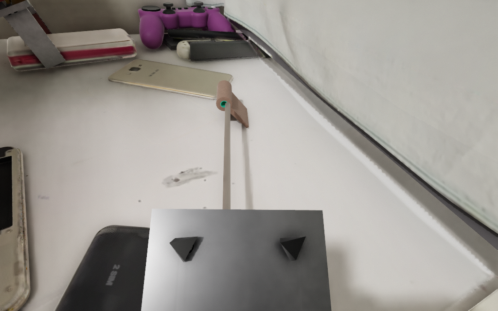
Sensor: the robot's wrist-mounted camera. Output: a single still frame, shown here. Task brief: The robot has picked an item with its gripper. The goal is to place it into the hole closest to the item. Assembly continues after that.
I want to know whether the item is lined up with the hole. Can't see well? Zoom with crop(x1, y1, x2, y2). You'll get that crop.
crop(180, 40, 280, 140)
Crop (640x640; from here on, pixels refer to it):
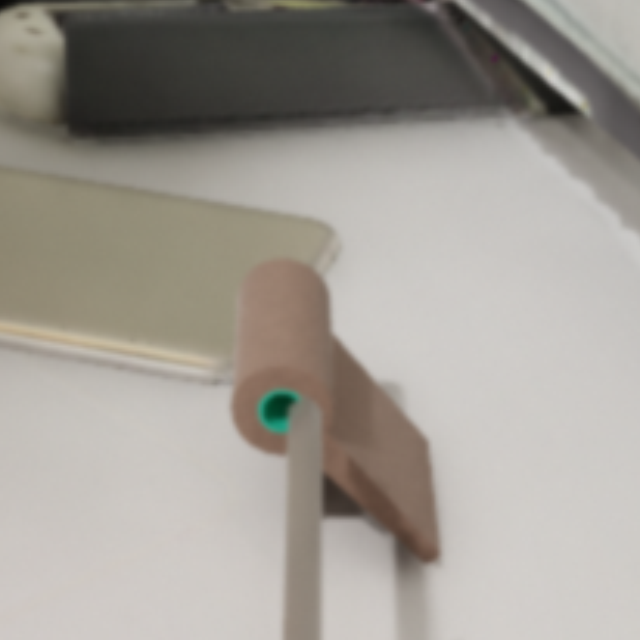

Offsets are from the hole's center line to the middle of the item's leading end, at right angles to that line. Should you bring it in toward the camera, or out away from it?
Out away from it

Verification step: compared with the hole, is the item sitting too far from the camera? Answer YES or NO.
NO

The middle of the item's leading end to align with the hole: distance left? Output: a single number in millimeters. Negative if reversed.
3.4

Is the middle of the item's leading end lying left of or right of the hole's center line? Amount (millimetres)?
Right, 3.4 mm

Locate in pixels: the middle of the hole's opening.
(282, 411)

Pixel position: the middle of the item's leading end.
(305, 396)

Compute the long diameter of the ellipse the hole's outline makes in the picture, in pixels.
40 px

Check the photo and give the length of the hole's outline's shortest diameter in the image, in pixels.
35 px

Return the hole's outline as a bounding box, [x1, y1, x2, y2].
[262, 393, 302, 429]

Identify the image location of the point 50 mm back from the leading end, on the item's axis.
(303, 585)

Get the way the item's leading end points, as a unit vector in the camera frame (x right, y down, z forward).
[-0.05, -0.63, 0.77]

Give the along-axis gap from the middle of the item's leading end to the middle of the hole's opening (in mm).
10.0 mm

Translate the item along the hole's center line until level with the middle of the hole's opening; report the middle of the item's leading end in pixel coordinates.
(304, 365)

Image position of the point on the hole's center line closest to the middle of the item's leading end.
(281, 443)

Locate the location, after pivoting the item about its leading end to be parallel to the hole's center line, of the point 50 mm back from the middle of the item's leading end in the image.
(305, 585)
